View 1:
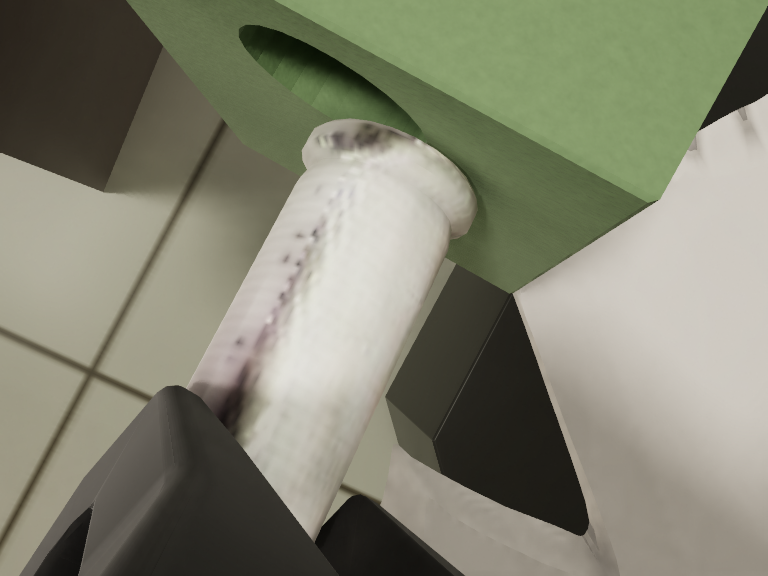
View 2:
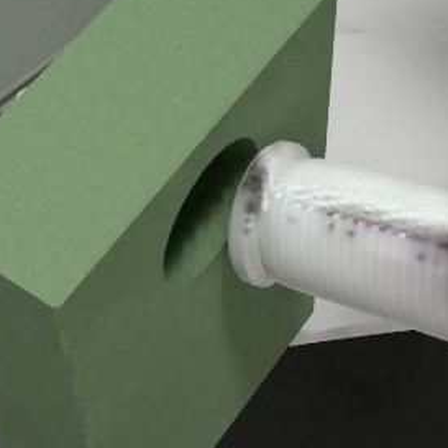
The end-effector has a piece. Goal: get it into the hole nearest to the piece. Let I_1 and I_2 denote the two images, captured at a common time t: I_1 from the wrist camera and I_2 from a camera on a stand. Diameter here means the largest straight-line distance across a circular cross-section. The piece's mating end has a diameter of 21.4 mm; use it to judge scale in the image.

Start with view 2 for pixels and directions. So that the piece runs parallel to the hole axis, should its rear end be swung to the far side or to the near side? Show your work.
If it were straight, the piece would be seen about 73° from end-on
It's seen about 65° from end-on
Its rear end leans 73 - 65 = 8° to the near side, so its leading end points to the far side
Answer: far side
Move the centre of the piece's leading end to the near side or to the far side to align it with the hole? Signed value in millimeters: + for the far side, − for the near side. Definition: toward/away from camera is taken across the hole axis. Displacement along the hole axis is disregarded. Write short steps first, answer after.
View 2: leading end at (262, 210), hole at (211, 212)
View 1: leading end at (395, 171), hole at (333, 92)
Let g be the gap along the axis, d the offset away from view 2's camera, and s the offset downward in view 2
s ≈ -3.7 mm
In view 2 it looks 6.2 mm out along the axis: 0.94 g + 0.33 d = 6.2
In view 1 it looks 10.8 mm across the axis (right is positive): 0.7 d - 0.71 s = 10.8
Solving: g = 2.5 mm, d = 11.7 mm
Answer: -11.7
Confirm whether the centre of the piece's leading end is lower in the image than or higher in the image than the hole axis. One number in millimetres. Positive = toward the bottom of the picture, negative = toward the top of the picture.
-3.7
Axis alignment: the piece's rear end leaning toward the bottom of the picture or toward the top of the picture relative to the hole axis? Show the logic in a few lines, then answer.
Leading end at (262, 210)
20 mm back along its center line: (393, 247)
If it were straight, that would be at (386, 276)
The difference has a component of 28.4 px toward the top of the picture
At about 7.26 px/mm, that's 28.4 / 7.26 = 3.9 mm
Its rear end leans asin(3.9 / 20) = 11° that way, so its leading end points toward the bottom of the picture
Answer: up
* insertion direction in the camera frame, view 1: [0.50, -0.87, 0.06]
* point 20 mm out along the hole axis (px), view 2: (339, 282)
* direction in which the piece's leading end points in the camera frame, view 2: [-0.77, -0.21, 0.60]
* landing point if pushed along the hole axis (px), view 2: (247, 202)
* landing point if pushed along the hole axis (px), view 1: (406, 152)
